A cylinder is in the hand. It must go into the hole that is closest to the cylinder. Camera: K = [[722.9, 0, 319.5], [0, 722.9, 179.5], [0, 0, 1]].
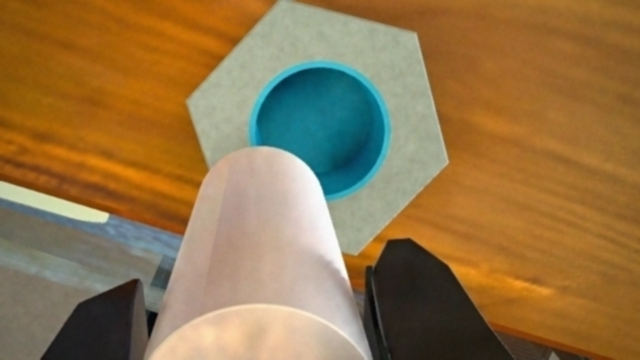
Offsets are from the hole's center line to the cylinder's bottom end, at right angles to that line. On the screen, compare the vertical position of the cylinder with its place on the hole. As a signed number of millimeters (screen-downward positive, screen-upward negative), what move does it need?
-14.1 mm

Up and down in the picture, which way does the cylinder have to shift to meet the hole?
Up

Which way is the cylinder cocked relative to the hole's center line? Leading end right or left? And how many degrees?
0.3° left

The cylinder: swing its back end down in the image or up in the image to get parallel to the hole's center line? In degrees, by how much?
1.3° up

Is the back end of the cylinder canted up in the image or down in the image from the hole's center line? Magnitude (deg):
1.3° down

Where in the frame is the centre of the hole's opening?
[320, 132]

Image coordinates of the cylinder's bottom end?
[261, 208]

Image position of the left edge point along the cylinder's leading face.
[197, 209]

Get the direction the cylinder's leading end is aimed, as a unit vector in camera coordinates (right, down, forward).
[-0.07, -0.25, 0.97]

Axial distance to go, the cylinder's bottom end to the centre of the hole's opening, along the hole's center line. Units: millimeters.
Unclear when looking along the axis: roughly 14 to 34 mm. A side view would help.

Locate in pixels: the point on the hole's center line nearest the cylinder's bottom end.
[327, 148]

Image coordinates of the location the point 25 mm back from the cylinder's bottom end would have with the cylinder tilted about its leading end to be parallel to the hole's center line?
[260, 240]

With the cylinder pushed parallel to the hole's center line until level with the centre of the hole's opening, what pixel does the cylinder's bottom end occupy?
[261, 186]
